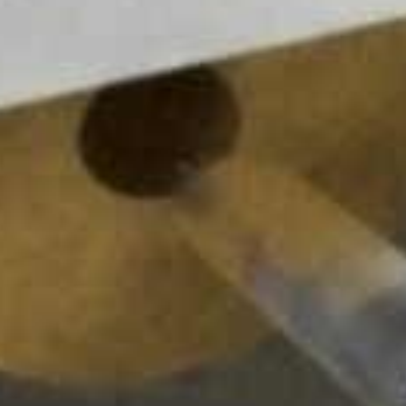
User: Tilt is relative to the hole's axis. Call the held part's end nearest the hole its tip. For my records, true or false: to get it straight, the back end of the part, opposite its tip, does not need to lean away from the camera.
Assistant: False
